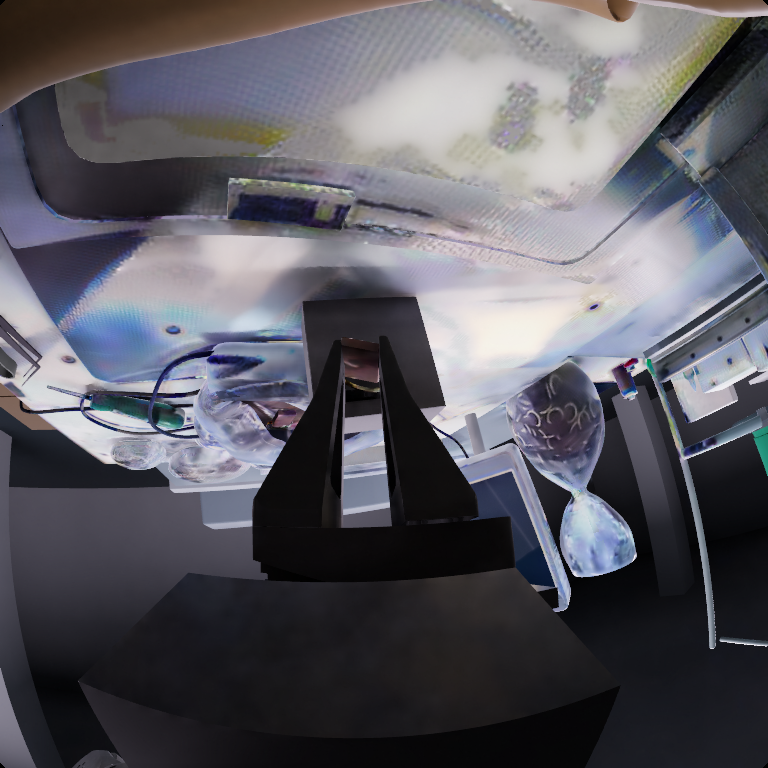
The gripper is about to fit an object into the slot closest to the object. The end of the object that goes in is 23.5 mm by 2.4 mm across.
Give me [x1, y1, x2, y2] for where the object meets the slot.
[280, 310, 400, 430]
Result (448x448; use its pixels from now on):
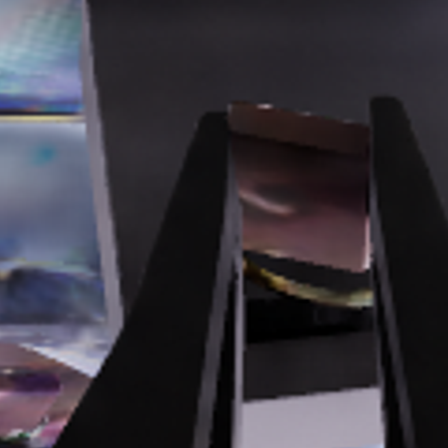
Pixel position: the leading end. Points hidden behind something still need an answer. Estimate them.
[312, 298]
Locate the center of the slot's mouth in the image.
[280, 318]
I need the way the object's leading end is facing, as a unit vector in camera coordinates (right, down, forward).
[-0.02, 0.39, 0.92]
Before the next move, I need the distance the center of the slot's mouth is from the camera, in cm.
18.6 cm
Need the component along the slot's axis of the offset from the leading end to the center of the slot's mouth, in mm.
1 mm
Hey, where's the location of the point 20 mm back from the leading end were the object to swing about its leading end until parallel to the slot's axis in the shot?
[339, 236]
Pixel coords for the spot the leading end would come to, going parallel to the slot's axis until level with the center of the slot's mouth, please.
[312, 300]
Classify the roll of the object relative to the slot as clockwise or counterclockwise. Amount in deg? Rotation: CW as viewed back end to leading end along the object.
Clockwise, 23°
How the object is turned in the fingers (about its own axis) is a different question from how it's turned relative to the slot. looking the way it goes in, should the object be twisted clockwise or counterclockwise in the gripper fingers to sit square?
counterclockwise
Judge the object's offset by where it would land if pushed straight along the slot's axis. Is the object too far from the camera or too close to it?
Too far from the camera, by 4 mm.
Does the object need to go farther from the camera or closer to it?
Closer to the camera, by 4 mm.
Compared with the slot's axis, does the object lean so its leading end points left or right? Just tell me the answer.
Right
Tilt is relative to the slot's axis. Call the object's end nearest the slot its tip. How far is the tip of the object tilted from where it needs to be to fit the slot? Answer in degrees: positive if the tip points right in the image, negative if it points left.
+10°
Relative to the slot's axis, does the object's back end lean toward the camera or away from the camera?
Toward
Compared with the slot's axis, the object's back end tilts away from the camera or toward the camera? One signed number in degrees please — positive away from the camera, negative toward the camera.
-4
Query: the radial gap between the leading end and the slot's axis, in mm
5 mm
